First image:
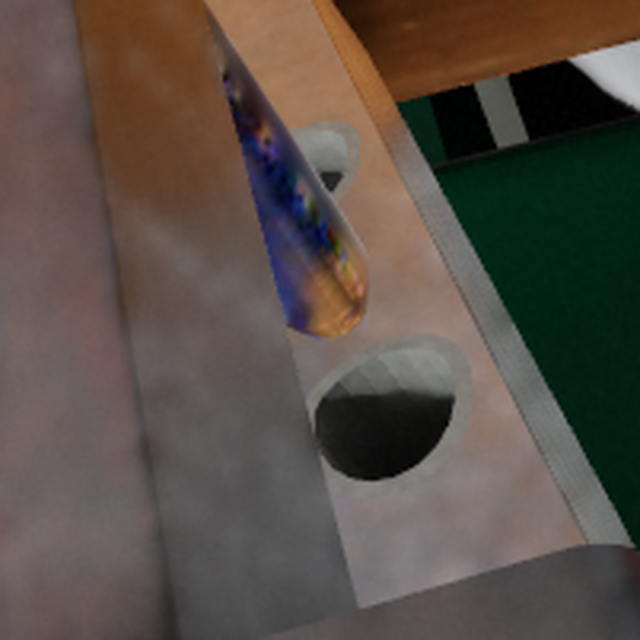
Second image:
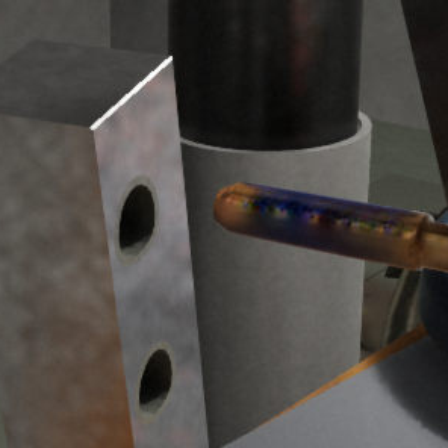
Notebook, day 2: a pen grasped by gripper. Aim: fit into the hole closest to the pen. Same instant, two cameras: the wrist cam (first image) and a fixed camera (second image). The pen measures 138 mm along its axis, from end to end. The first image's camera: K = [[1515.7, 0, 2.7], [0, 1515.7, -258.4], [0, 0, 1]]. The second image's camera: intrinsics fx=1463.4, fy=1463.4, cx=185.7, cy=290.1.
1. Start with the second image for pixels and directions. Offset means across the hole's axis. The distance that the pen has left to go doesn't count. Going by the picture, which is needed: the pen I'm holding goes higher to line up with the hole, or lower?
lower
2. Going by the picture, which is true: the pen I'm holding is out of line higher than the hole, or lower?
higher
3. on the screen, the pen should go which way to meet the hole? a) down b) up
a
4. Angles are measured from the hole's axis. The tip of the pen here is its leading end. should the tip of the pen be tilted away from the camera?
no
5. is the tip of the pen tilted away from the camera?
yes
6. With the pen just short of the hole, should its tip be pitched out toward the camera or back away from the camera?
Out toward the camera
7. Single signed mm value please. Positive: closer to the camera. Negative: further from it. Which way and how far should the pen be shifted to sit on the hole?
-10
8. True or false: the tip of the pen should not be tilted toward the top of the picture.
True
